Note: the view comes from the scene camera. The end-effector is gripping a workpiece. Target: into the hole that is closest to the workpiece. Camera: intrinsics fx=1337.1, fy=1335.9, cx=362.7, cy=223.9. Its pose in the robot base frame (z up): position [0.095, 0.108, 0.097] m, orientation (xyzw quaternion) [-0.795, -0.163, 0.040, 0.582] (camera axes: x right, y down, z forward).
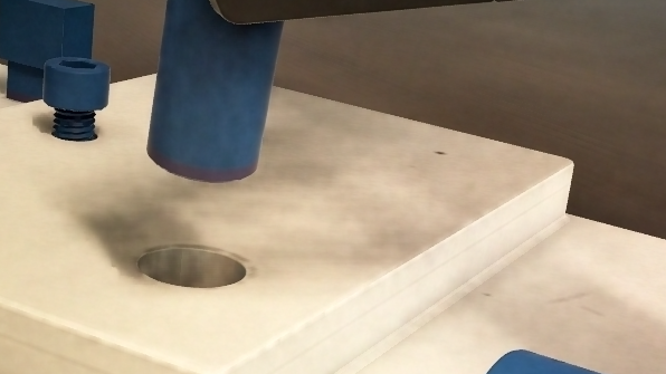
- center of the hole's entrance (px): (192, 266)
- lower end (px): (202, 158)
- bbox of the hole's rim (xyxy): [138, 247, 245, 287]
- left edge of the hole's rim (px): (138, 261)
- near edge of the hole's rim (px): (190, 286)
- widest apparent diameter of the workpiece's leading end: 113 px
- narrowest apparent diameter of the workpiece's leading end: 47 px
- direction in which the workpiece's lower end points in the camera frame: [-0.20, 0.87, 0.44]
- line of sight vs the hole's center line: 69 degrees
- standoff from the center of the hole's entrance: 21 mm
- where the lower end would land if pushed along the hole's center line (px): (189, 296)
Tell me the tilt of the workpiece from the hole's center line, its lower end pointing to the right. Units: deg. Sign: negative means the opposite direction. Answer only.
-4
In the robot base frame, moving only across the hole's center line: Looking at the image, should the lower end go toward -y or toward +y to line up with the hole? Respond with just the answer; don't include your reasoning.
+y
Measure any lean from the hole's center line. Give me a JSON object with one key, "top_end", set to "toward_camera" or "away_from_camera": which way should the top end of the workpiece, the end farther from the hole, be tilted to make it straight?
{"top_end": "away_from_camera"}
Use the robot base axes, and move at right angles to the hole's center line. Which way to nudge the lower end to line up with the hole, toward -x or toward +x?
-x
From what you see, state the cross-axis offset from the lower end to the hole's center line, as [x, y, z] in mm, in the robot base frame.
[-4.8, 11.2, 0.0]
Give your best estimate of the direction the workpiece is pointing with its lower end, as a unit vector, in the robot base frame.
[-0.11, 0.11, -0.99]
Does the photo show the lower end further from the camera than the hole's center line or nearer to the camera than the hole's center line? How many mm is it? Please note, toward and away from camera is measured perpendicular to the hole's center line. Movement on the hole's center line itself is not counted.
nearer, 12 mm
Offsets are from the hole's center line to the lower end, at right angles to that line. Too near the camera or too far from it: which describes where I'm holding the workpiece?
Too near the camera.
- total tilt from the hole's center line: 9 degrees
